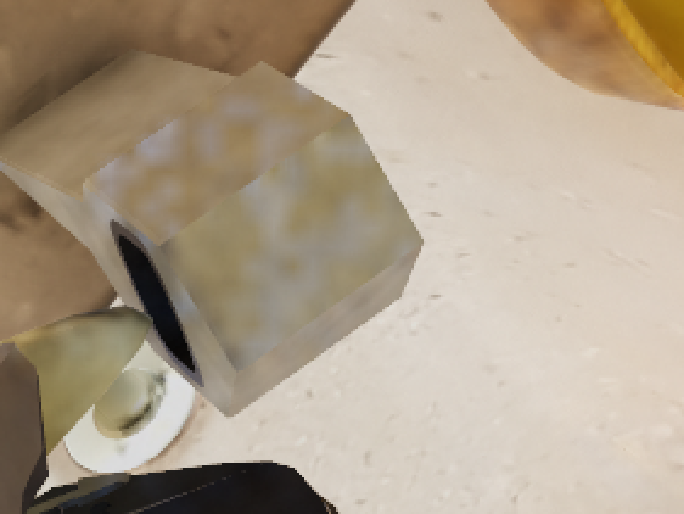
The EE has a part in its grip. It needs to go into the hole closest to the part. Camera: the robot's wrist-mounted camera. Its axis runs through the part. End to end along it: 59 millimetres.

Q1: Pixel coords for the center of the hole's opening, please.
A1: (156, 303)

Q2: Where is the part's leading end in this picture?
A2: (149, 313)

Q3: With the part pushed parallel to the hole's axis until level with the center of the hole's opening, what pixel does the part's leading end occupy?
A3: (163, 303)

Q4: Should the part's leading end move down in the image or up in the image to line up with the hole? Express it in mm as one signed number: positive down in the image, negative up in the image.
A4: 0

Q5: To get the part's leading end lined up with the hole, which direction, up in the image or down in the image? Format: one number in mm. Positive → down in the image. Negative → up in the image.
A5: 0

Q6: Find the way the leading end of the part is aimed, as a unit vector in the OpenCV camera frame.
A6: [0.82, -0.55, 0.15]

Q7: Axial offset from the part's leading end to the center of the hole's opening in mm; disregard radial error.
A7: 2 mm

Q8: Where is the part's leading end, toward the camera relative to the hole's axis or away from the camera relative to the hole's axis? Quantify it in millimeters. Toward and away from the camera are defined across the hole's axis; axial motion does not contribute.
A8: toward, 2 mm

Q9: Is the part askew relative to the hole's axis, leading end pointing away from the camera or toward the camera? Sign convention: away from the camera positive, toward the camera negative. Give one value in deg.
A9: -1

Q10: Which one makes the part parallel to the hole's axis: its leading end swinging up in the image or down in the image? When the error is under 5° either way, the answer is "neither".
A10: neither
